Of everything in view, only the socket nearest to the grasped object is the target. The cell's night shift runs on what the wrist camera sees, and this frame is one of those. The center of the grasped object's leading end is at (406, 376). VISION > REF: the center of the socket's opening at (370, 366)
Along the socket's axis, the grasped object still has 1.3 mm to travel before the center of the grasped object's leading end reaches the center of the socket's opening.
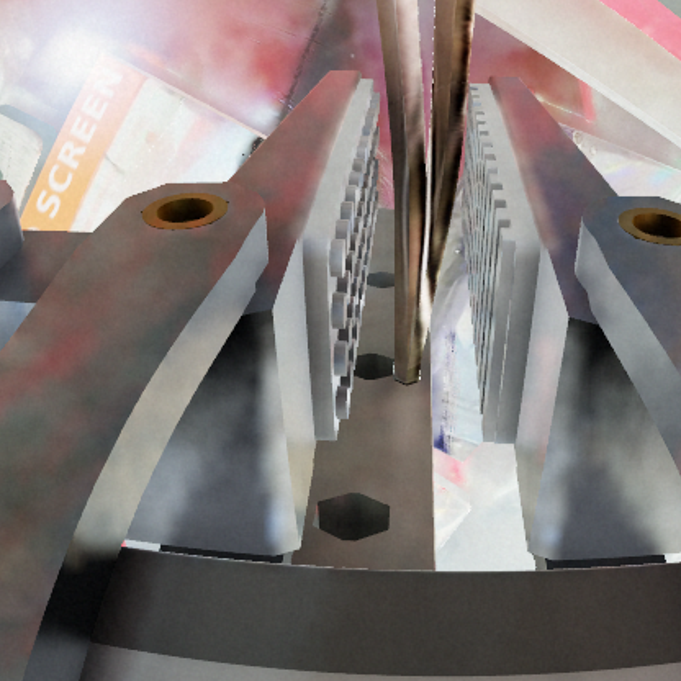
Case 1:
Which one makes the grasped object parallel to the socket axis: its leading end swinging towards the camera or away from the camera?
towards
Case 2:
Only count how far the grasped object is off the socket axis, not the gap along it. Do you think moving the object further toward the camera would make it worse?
Yes
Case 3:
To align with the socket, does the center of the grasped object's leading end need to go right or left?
left
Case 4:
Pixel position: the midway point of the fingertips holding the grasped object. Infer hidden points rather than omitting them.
(422, 154)
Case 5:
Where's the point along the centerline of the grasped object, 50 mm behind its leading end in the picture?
(425, 114)
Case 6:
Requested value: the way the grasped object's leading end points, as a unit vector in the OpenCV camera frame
[-0.09, 0.87, 0.49]
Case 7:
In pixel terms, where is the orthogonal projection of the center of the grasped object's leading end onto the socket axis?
(370, 360)
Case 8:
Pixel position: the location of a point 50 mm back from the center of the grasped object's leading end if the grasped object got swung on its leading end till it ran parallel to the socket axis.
(418, 100)
